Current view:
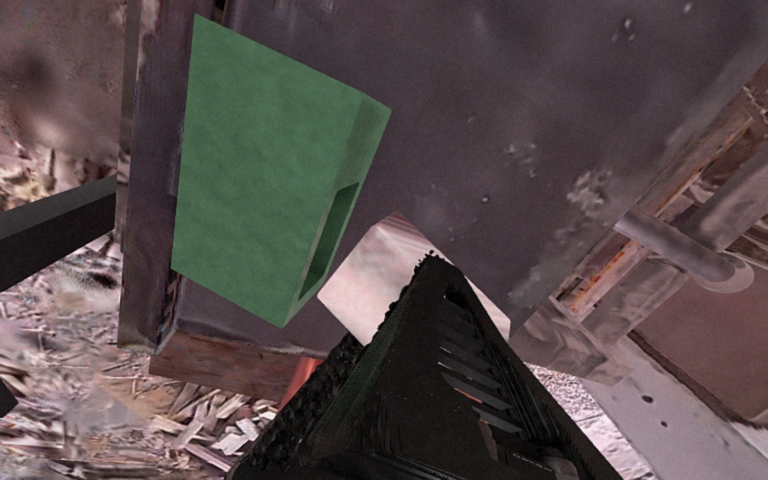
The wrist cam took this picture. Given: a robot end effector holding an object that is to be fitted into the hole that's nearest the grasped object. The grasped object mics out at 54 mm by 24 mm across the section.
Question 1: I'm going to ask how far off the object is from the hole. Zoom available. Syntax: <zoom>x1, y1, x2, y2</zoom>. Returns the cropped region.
<zoom>240, 80, 470, 310</zoom>
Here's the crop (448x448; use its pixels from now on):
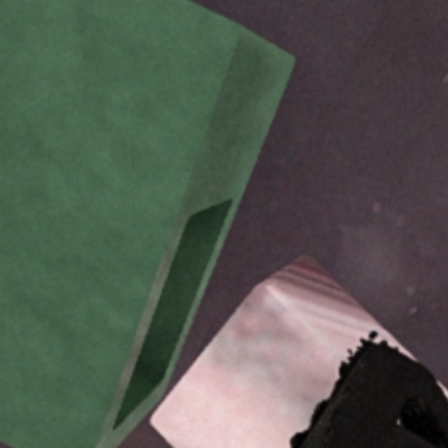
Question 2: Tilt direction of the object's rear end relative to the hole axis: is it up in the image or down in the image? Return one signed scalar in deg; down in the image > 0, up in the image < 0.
18
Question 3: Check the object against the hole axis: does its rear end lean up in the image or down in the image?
Down
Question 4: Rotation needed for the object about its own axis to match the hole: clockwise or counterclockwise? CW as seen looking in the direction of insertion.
Clockwise
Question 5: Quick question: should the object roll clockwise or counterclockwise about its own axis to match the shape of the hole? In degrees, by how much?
11 degrees clockwise
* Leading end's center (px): (222, 340)
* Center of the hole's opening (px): (172, 314)
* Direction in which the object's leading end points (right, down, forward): [-0.71, -0.70, 0.08]
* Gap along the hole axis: 0.0136 m
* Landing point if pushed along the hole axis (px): (172, 314)
